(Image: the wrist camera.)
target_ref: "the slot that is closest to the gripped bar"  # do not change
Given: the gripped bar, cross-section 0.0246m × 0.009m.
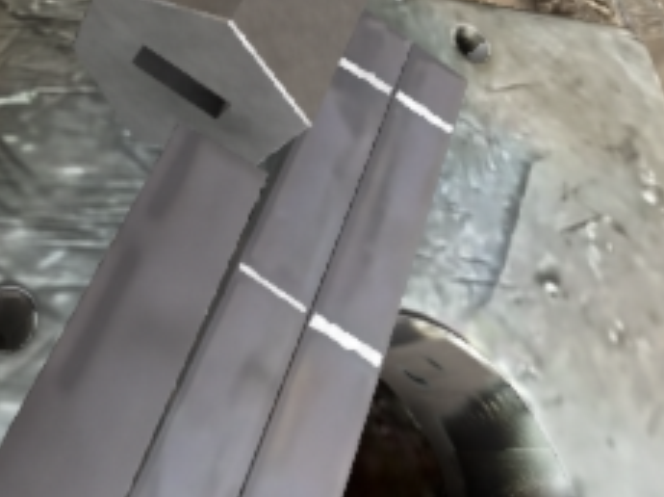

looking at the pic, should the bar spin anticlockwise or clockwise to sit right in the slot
clockwise

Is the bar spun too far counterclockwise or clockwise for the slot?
Counterclockwise

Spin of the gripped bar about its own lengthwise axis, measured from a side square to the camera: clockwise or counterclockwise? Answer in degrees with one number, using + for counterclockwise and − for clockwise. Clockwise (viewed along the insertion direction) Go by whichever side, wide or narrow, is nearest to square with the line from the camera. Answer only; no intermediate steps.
-3

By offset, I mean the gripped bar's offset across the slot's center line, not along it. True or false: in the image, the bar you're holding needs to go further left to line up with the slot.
True
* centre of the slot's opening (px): [180, 82]
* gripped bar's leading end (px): [219, 152]
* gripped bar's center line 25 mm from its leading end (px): [173, 243]
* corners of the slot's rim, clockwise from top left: [142, 44], [232, 104], [216, 119], [131, 62]
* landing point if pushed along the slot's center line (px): [238, 115]
